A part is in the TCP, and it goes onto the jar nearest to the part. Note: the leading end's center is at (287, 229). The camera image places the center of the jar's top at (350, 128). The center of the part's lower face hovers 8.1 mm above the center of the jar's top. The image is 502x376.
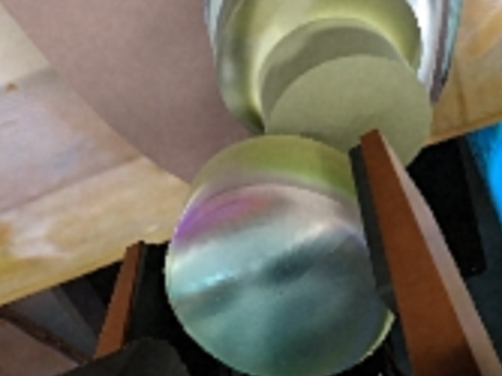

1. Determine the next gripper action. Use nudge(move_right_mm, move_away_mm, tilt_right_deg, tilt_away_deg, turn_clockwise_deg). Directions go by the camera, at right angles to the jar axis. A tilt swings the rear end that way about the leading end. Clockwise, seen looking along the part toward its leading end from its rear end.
nudge(21.1, -15.7, 10, 12, 0)
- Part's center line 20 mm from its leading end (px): (280, 286)
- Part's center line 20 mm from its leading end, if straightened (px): (302, 297)
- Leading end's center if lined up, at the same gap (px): (359, 148)
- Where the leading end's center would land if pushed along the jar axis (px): (281, 206)
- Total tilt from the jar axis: 15.5 degrees
